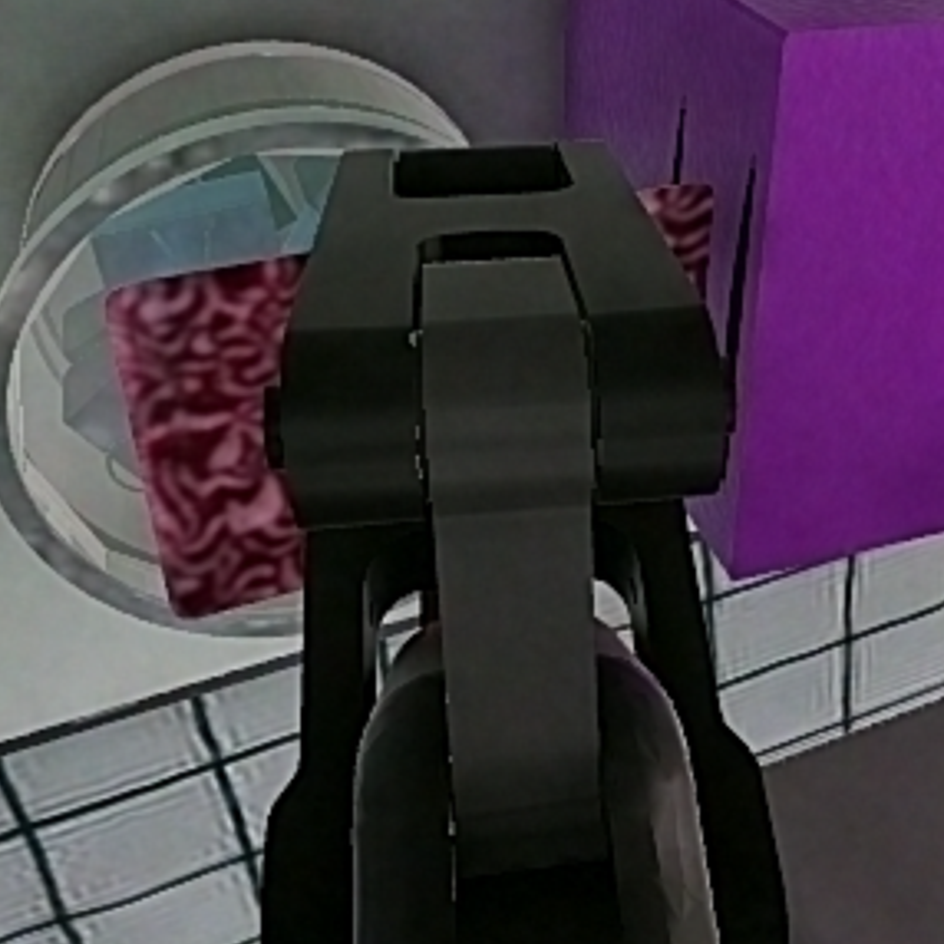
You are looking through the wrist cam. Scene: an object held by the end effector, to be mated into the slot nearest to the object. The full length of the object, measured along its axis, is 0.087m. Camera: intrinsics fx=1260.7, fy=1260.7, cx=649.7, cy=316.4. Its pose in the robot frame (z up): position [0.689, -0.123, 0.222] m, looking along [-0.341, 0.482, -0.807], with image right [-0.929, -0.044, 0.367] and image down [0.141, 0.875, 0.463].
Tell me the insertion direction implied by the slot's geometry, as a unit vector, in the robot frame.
[-1.00, 0.00, 0.00]
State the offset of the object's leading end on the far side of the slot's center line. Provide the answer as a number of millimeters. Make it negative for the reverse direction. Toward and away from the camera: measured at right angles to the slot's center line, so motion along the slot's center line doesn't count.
0
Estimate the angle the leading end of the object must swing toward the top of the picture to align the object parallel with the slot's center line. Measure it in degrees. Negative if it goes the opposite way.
-3
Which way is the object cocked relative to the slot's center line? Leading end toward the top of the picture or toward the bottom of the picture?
Up
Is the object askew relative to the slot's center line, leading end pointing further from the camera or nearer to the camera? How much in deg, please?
Further, 2°
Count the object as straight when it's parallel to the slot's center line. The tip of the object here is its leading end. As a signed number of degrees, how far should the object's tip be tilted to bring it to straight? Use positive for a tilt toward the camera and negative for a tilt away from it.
+2°
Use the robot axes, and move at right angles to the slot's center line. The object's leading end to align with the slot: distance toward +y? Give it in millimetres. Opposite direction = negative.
0
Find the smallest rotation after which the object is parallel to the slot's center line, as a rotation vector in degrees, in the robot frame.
[0, 4, -2]
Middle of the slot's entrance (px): (733, 331)
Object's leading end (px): (705, 336)
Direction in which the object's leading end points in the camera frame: [0.91, -0.19, 0.38]
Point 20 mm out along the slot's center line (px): (618, 349)
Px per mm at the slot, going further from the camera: 2.5
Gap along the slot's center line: 5 mm
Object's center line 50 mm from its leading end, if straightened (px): (397, 385)
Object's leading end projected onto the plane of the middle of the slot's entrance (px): (732, 332)
